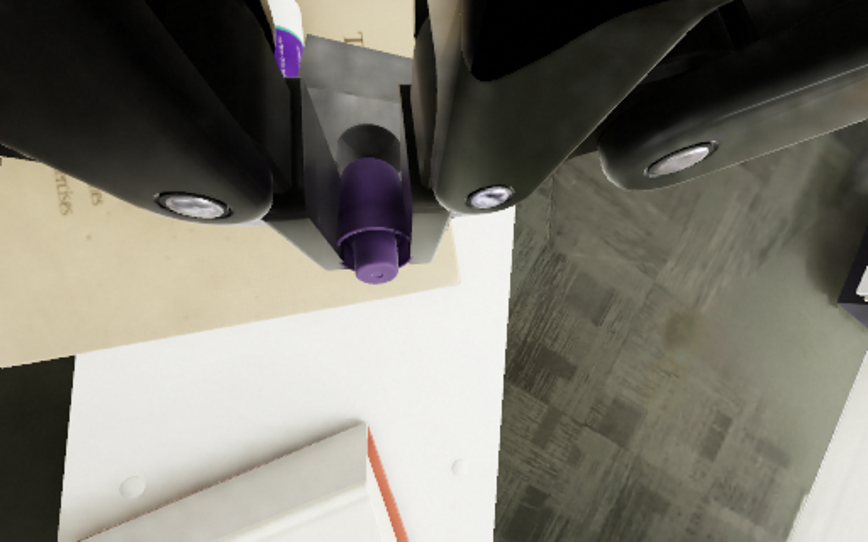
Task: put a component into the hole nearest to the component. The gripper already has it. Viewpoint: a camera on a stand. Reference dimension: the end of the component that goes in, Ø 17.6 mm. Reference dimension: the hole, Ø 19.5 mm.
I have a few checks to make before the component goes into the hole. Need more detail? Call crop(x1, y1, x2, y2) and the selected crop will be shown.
crop(240, 60, 500, 320)
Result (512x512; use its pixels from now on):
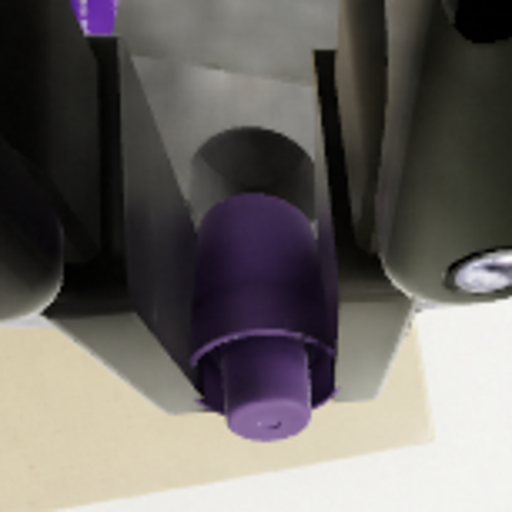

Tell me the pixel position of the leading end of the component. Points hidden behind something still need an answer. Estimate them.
(258, 243)

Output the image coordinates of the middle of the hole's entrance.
(256, 193)

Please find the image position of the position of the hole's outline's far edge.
(261, 247)

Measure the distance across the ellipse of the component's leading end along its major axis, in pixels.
120 px

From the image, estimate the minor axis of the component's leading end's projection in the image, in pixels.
92 px

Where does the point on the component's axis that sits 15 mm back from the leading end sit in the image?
(263, 326)

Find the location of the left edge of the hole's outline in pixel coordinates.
(187, 193)

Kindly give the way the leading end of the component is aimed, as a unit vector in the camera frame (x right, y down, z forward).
[-0.16, -0.86, 0.49]

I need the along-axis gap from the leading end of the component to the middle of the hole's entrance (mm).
10.9 mm

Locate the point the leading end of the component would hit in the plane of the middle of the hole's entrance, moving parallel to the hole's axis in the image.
(254, 195)

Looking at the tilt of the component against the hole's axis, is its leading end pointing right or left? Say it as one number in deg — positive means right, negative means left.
1

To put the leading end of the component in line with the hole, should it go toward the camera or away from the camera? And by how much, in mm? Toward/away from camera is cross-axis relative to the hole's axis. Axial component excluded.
Toward, 0.2 mm

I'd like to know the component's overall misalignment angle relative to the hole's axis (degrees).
3°
